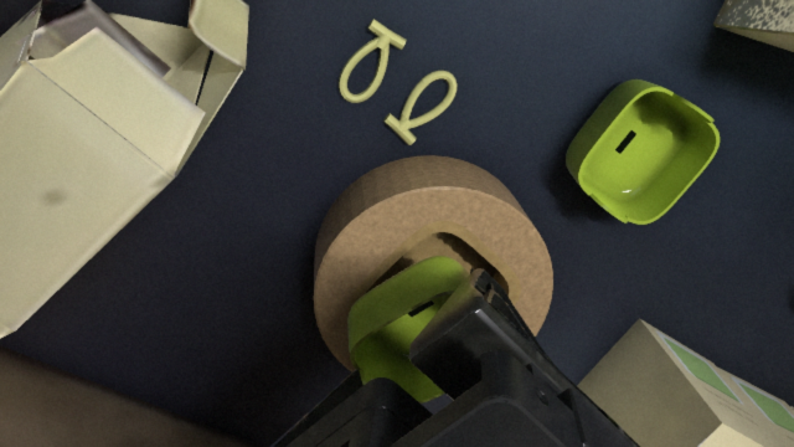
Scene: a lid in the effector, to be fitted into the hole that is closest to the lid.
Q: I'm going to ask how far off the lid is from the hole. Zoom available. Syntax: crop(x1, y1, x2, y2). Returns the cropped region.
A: crop(210, 70, 580, 440)
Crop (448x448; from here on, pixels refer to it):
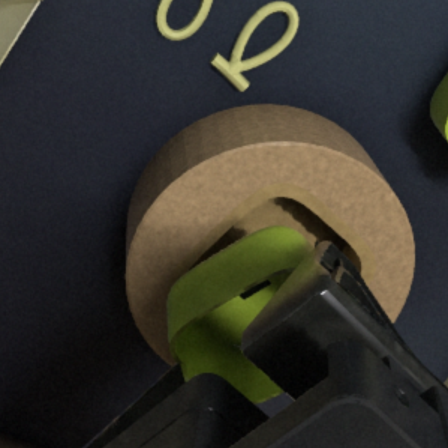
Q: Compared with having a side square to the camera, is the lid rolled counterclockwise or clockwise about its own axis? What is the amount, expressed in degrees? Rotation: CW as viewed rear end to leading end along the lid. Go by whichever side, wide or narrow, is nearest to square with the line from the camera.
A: Counterclockwise, 22 degrees
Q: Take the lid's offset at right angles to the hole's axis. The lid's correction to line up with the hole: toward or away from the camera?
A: Away
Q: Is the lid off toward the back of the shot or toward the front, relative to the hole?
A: Toward the front
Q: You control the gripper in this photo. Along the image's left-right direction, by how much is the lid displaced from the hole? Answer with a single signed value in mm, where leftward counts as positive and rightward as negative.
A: +6.0 mm
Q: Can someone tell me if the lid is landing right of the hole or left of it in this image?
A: It's landing left of it.
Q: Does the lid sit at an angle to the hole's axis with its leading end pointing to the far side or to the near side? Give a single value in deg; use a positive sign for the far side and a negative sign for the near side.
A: -12
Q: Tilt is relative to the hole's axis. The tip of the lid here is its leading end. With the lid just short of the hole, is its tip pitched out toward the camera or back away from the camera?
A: Out toward the camera
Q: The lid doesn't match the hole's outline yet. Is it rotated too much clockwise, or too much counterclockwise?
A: It's rotated too much clockwise.
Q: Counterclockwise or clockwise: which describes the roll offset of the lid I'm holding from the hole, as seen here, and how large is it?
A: Clockwise, 10°.
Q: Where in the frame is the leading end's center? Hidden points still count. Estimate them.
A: [253, 285]
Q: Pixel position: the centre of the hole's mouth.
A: [272, 278]
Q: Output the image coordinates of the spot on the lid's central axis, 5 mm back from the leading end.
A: [257, 297]
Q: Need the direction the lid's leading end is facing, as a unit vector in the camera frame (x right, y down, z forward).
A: [-0.16, -0.60, 0.79]
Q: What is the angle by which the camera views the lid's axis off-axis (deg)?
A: 46 degrees
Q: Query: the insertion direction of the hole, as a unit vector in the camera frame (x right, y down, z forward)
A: [-0.10, -0.43, 0.90]
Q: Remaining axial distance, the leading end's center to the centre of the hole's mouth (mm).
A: 13.0 mm
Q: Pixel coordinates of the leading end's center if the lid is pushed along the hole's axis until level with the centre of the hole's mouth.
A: [247, 261]
